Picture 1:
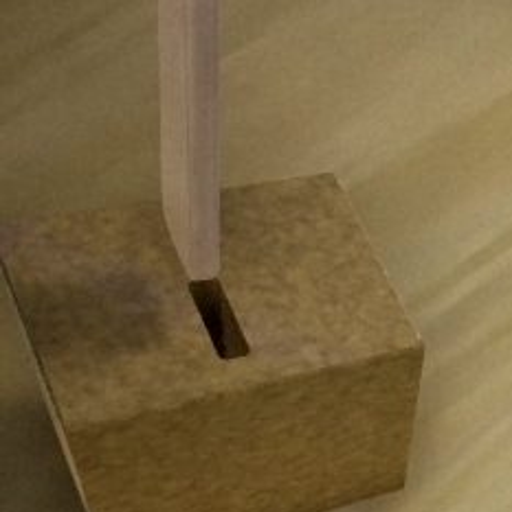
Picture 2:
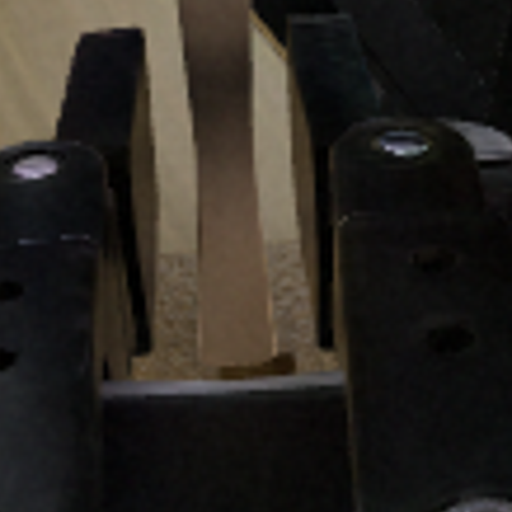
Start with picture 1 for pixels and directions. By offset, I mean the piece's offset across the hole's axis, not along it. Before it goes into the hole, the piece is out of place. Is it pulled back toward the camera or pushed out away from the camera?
Pushed out
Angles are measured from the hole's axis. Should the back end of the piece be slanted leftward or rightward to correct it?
It should be slanted leftward.
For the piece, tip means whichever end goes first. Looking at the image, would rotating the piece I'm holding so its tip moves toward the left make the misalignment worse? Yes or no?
Yes
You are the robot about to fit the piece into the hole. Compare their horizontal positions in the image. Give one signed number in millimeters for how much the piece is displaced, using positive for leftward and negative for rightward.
+2 mm
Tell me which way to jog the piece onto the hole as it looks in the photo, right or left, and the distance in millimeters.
Right, 2 millimeters
